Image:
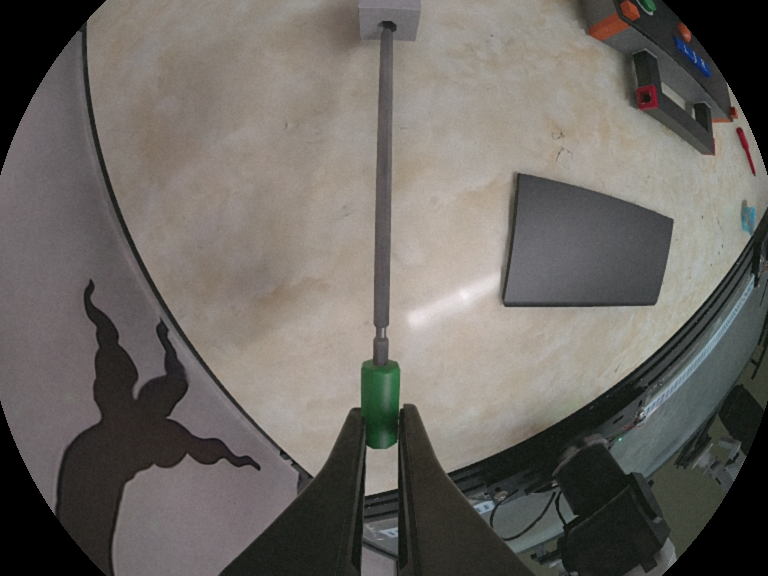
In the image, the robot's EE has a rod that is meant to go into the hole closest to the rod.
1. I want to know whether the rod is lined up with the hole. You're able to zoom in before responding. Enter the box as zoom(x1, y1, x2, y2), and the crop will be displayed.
zoom(330, 0, 430, 100)
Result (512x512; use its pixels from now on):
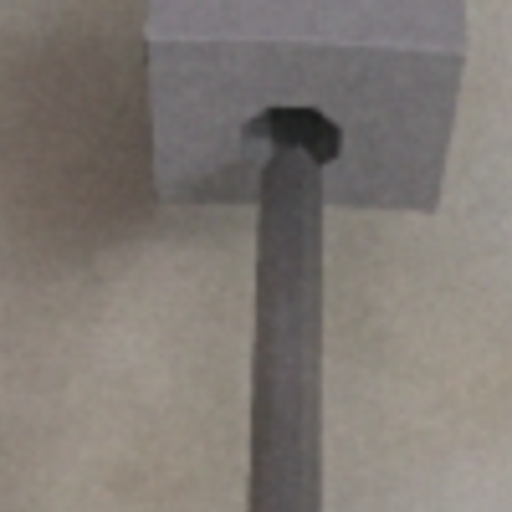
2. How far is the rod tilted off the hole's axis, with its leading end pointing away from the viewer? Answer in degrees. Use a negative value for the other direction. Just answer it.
1
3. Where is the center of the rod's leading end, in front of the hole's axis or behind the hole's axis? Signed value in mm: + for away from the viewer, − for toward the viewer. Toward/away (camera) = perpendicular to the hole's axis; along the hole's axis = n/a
-1.8
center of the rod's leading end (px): [291, 151]
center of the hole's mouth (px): [290, 140]
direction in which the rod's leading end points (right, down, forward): [0.02, -1.00, -0.08]
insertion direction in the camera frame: [0.02, -1.00, -0.09]
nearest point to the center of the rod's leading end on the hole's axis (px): [289, 165]
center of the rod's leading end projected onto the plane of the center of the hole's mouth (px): [292, 126]
